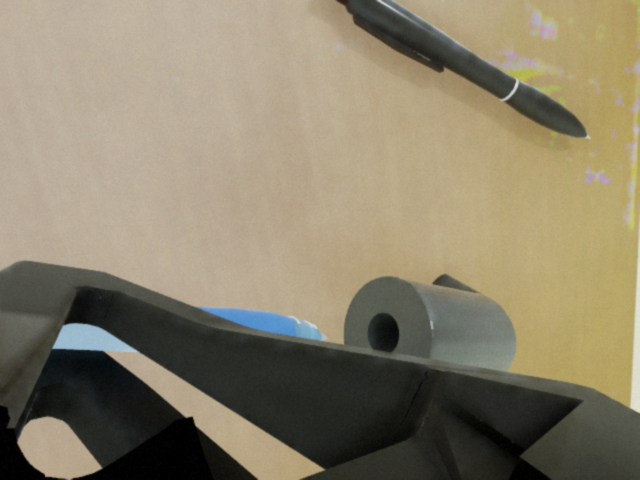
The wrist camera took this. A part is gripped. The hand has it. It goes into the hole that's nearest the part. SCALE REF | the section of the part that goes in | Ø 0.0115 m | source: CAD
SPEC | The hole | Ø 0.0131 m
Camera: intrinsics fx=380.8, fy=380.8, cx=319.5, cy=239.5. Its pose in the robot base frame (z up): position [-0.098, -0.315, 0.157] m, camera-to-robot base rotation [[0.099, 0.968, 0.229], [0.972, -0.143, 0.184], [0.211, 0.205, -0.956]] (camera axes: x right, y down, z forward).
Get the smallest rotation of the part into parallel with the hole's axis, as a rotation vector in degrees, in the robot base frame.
[9, -2, 5]
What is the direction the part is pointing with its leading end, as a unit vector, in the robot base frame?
[0.45, 0.72, -0.53]
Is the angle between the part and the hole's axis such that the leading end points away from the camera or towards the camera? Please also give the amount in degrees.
away, 10 degrees
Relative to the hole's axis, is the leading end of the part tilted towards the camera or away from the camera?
away
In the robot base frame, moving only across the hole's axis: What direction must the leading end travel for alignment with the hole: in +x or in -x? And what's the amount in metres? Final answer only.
-x, 0.0034 m
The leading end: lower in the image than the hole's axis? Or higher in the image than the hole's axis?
lower
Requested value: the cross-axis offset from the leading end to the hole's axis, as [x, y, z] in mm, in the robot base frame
[-3.4, 3.6, 4.2]
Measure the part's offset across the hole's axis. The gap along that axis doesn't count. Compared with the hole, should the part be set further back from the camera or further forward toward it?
Further forward
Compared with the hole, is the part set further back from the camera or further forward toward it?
Further back
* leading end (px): [326, 337]
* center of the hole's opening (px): [382, 333]
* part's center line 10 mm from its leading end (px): [304, 336]
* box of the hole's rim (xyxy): [367, 312, 399, 355]
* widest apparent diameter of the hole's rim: 43 px
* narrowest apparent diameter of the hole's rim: 32 px
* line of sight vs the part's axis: 38 degrees
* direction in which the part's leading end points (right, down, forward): [0.63, 0.22, 0.74]
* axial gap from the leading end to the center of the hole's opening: 0.0186 m
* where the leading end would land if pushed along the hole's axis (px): [368, 339]
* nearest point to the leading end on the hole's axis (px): [340, 331]
